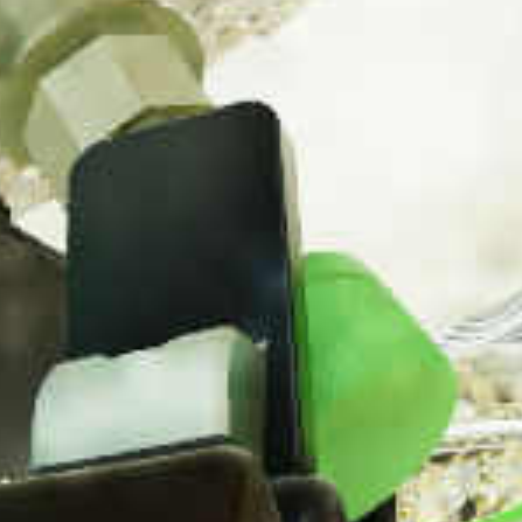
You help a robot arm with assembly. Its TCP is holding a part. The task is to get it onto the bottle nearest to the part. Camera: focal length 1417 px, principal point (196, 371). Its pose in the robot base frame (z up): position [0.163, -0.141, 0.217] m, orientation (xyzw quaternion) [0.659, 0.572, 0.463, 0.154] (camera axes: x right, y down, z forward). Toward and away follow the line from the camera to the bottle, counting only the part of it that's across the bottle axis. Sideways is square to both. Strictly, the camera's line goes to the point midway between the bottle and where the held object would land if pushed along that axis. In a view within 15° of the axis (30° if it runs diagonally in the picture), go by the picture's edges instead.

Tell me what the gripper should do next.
Tilt the part's tail end 5° left, pivoting on its leading end. Move the part 1 mm towards the camera. Then push it straight on.
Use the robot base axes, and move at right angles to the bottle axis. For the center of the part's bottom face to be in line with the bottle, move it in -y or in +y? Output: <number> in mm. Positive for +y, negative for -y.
-1
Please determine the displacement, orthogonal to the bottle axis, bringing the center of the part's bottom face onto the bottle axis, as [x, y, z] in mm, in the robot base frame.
[-0.7, -0.7, 0.0]
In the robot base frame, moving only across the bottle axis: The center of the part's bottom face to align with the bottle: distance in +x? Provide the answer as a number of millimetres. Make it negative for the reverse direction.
-1
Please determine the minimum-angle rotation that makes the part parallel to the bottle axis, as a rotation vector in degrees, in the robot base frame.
[4, 2, 0]
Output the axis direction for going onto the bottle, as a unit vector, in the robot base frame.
[0.00, 0.00, -1.00]
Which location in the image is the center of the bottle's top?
(153, 176)
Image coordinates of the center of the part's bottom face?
(266, 349)
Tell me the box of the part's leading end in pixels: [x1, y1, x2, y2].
[153, 249, 374, 440]
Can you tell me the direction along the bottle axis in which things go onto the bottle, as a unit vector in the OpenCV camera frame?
[-0.43, -0.73, 0.52]
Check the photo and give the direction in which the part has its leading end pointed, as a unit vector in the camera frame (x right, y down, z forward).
[-0.50, -0.69, 0.53]
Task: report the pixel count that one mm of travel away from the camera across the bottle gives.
5.8
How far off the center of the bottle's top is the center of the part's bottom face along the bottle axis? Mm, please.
26 mm
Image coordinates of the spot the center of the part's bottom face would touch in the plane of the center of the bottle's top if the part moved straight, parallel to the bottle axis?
(158, 179)
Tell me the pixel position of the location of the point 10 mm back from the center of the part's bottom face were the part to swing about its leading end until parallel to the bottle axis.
(314, 424)
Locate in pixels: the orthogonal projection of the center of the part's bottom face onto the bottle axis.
(261, 346)
